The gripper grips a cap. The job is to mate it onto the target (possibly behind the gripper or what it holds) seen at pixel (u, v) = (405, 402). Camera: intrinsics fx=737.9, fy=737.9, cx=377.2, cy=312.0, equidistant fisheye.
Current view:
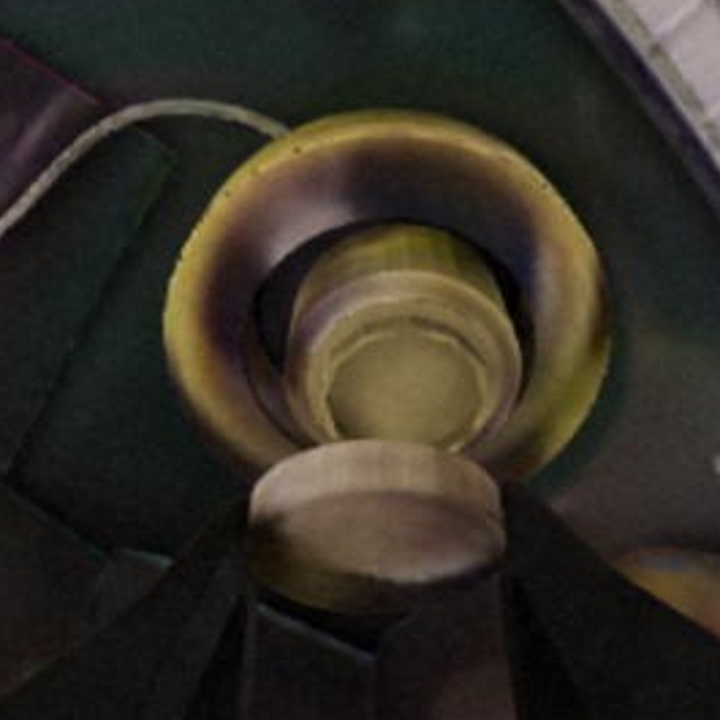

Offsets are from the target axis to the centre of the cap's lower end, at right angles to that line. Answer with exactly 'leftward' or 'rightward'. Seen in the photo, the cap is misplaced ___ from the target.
leftward
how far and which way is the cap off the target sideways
6.4 mm left
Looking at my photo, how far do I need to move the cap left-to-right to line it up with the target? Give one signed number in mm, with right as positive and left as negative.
+6.4 mm
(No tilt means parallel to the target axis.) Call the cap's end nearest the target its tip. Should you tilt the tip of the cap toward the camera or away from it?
away
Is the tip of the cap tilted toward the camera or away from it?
toward
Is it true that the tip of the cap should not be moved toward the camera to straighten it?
Yes
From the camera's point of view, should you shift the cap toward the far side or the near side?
The far side
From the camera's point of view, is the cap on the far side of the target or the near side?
The near side
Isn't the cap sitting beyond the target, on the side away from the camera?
No
